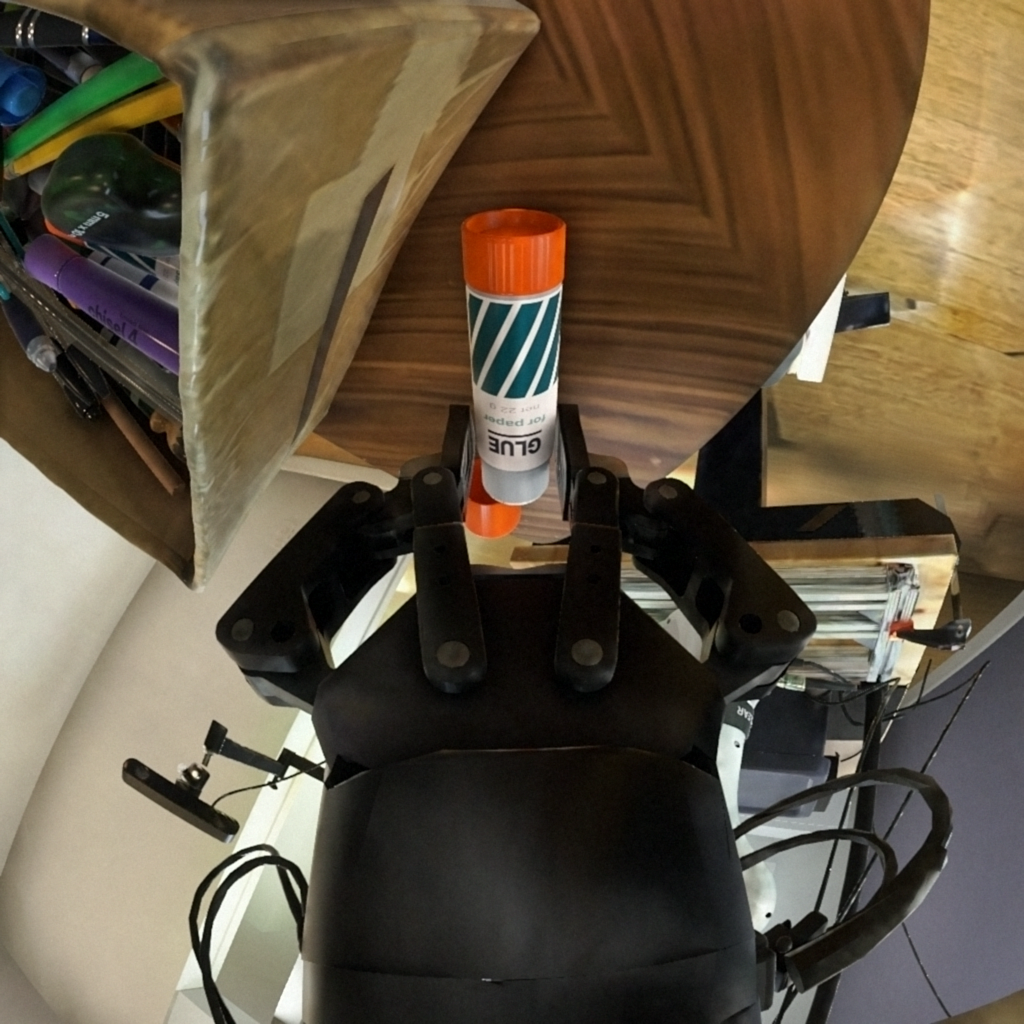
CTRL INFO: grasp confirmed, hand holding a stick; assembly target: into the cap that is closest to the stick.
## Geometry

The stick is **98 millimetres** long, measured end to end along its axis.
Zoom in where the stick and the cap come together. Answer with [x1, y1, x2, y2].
[300, 160, 730, 590]
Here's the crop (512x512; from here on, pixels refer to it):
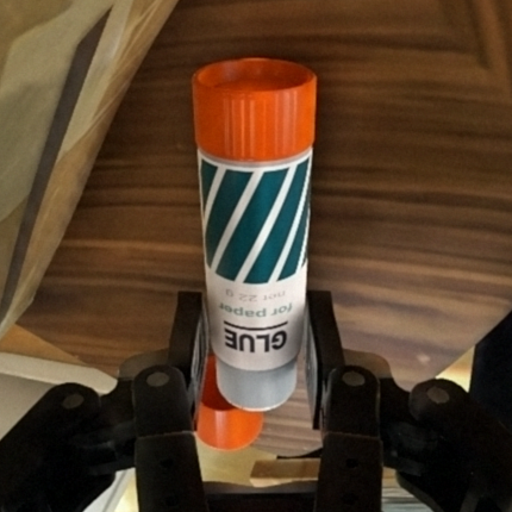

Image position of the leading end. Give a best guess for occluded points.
[256, 386]

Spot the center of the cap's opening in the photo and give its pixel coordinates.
[225, 380]

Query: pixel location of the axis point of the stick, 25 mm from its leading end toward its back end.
[256, 325]

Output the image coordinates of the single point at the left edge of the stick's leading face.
[220, 387]

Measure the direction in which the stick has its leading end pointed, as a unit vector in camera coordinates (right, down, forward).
[0.01, 0.67, 0.75]

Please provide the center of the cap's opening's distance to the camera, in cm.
21.9 cm

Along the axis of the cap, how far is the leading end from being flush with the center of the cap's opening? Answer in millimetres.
17.2 mm

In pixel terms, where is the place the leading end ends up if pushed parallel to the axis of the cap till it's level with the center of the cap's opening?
[256, 419]

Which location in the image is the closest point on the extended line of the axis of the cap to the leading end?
[223, 347]

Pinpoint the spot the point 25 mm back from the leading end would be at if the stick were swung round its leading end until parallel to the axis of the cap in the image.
[257, 330]

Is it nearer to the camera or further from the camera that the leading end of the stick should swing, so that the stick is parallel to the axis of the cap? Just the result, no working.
further

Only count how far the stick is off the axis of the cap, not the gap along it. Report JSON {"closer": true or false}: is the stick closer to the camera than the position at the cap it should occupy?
{"closer": true}

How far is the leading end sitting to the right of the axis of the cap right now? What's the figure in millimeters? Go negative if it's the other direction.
+10.3
